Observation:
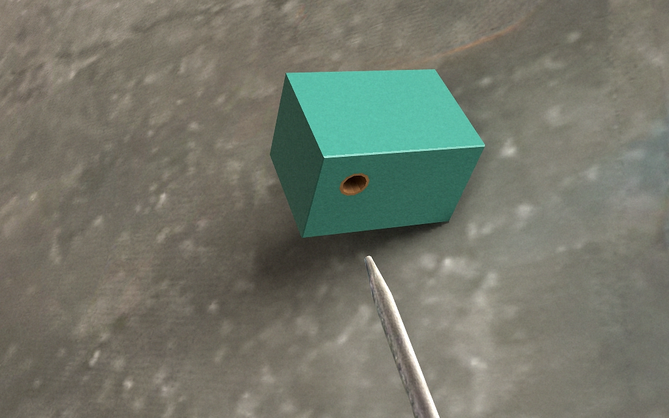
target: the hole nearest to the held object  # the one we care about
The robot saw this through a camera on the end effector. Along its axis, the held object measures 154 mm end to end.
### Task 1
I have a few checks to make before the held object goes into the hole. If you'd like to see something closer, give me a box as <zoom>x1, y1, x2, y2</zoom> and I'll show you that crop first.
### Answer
<zoom>200, 140, 440, 380</zoom>
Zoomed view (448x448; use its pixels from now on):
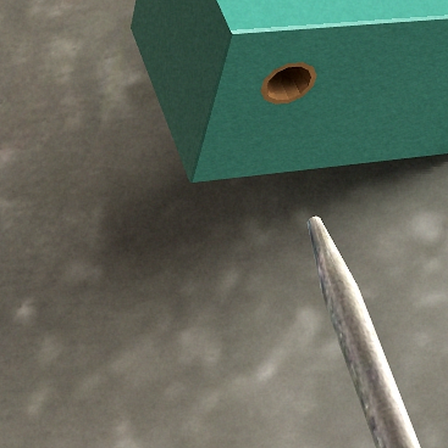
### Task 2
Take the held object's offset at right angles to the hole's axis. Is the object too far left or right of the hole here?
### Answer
left
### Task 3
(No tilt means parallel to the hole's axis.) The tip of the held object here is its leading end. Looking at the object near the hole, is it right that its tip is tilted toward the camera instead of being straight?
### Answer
No
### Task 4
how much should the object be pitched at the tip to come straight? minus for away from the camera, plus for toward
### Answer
+8°
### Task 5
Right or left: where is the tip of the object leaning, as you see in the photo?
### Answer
right
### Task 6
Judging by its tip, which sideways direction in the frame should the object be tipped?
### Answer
Left
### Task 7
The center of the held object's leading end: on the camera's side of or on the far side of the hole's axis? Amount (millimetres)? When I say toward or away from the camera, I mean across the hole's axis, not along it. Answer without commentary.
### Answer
2.3 mm to the camera's side
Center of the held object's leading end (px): (313, 221)
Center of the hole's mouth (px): (288, 83)
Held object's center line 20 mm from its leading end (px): (353, 327)
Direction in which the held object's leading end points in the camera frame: [-0.23, -0.66, 0.71]
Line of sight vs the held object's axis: 49°
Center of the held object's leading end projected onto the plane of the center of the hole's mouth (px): (254, 88)
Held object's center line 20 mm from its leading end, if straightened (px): (365, 335)
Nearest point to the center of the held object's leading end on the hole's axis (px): (350, 214)
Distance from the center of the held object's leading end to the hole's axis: 5.7 mm
